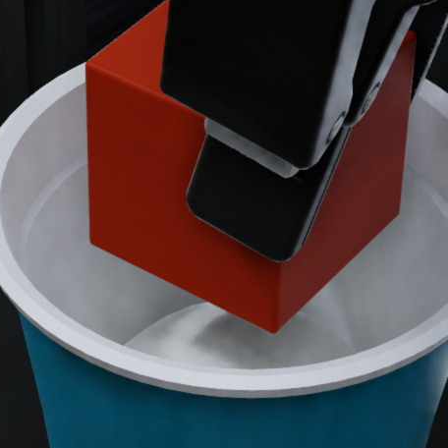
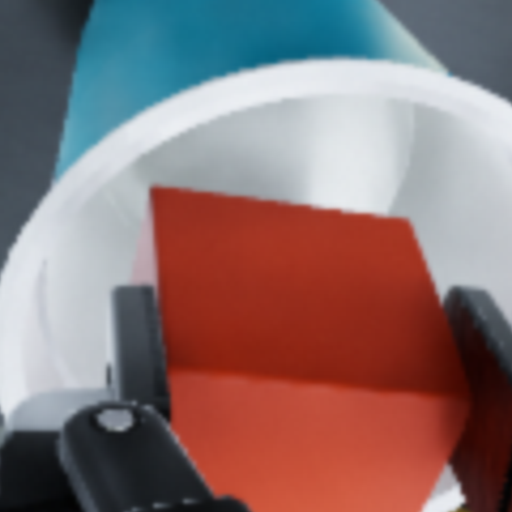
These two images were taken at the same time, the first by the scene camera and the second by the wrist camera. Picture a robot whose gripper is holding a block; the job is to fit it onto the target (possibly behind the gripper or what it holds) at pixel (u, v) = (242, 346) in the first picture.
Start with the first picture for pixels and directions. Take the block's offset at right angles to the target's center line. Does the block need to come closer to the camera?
Yes.

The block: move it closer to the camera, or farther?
Closer
